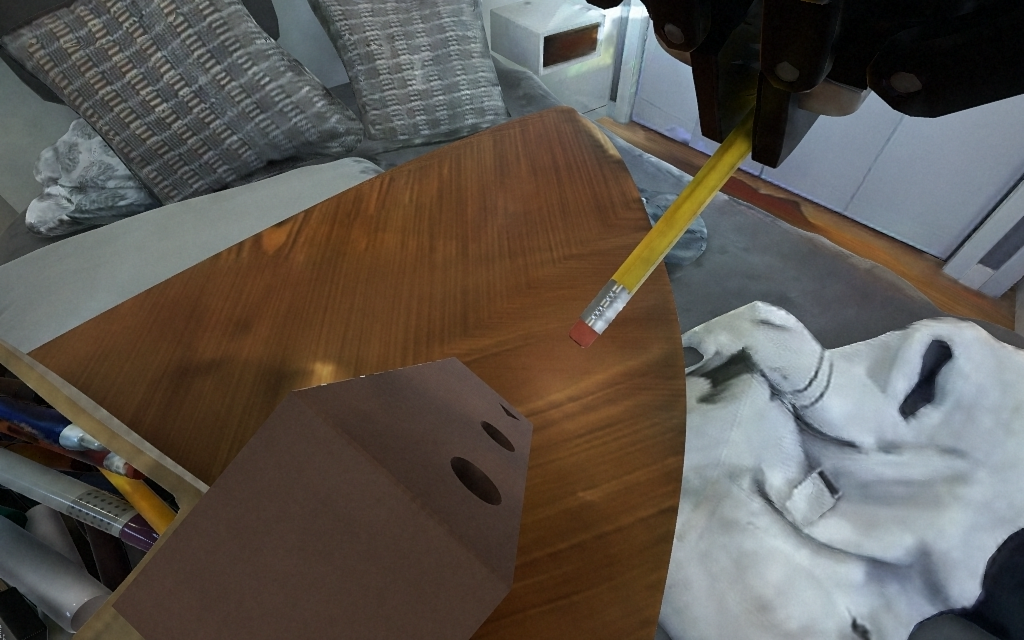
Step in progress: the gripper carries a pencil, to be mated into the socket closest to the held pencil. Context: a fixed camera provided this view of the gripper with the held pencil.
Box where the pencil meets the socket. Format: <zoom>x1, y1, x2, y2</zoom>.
<zoom>370, 260, 650, 540</zoom>
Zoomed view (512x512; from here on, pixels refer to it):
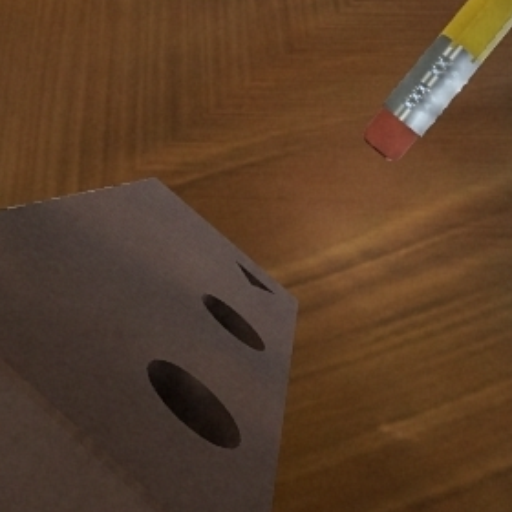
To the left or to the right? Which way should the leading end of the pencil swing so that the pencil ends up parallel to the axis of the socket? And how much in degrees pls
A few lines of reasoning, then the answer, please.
Leading end at [376, 151]
20 mm back along its center line: [464, 44]
If it were straight, that would be at [465, 45]
The difference has a component of 1.3 px to the left
At about 7.02 px/mm, that's 1.3 / 7.02 = 0.2 mm
Its back end leans asin(0.2 / 20) = 1° that way, so its leading end points to the right
So: 1 degree left
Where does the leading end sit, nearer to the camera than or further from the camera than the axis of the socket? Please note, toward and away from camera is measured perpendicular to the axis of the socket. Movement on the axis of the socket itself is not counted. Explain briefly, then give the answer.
Leading end at [376, 151], socket at [233, 321]
Gap along the axis ≈ 33.6 mm
Pushed straight in, it lands at [226, 328]
Its miss has a component of 9.9 px nearer to the camera
Scale that way ≈ 1.55 px/mm
Offset = 9.9 / 1.55 = 6.4 mm
So: nearer
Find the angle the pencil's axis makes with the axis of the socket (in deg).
1
